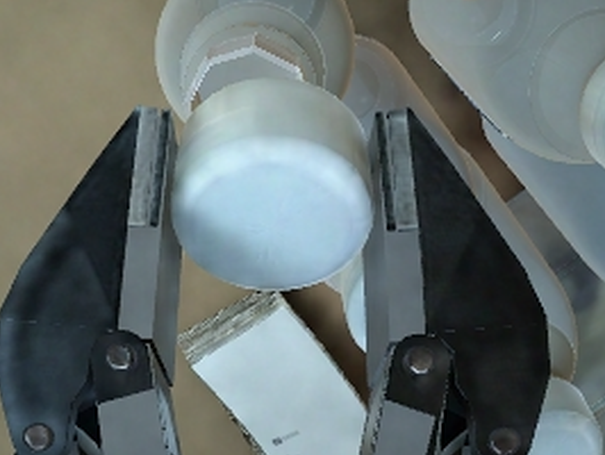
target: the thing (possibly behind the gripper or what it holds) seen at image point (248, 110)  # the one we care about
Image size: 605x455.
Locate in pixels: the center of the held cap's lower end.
(273, 155)
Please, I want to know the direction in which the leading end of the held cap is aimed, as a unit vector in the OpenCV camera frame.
[0.01, -0.50, 0.87]
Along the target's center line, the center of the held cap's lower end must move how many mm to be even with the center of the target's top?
28 mm
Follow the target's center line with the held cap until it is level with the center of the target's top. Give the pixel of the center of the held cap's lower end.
(273, 111)
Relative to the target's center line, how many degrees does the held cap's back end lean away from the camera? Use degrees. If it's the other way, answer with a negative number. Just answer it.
19.2
